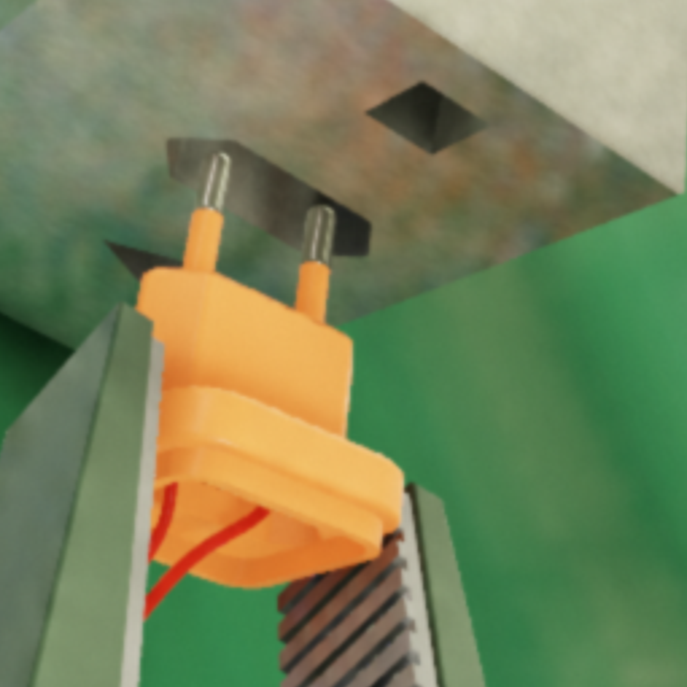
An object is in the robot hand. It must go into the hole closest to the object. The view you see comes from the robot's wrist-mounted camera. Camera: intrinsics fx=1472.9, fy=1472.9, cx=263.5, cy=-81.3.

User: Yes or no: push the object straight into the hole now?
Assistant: No. Swing the object's back end 5 degrees to the left, pivoting on its leading end. Shift the object 7 mm away from the viewer. Then guide it straight in.

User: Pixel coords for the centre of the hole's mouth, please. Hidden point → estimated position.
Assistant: (269, 199)

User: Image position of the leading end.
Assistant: (271, 183)

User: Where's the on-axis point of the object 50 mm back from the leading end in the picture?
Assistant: (213, 572)

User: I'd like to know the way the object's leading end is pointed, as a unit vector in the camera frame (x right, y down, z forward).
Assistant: [0.13, -0.75, 0.64]

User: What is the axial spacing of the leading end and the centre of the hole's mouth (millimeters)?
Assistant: 1 mm

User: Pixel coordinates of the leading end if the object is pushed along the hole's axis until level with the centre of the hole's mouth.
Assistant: (273, 174)
